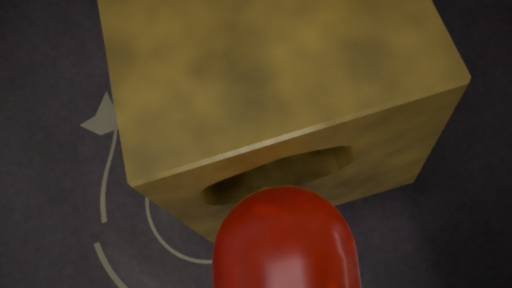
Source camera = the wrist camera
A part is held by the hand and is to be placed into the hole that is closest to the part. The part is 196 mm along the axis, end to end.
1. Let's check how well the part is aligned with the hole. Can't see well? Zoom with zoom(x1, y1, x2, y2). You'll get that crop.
zoom(160, 18, 430, 288)
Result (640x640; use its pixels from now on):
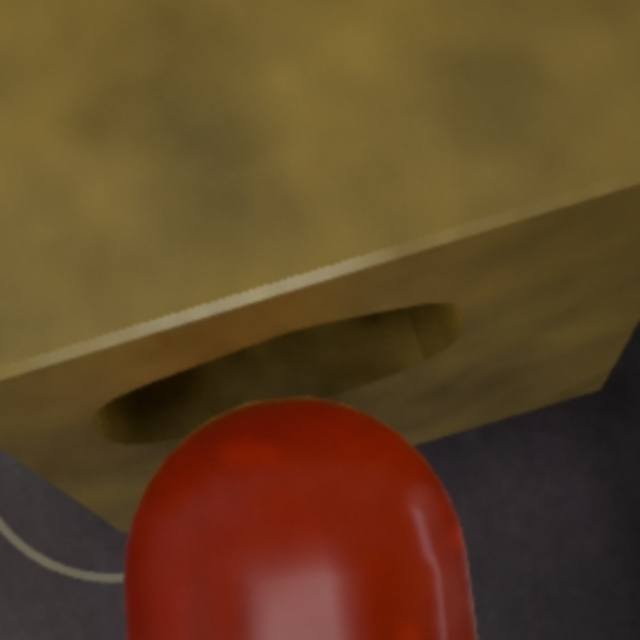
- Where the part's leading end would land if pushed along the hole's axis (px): (274, 380)

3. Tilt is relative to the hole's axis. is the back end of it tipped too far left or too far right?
left
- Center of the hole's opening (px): (279, 377)
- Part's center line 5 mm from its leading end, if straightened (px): (304, 482)
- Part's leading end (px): (281, 402)
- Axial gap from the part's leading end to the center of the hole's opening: 1 mm

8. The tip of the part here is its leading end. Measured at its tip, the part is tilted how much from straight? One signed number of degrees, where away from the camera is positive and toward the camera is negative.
-2°
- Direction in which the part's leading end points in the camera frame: [-0.06, -0.94, 0.35]
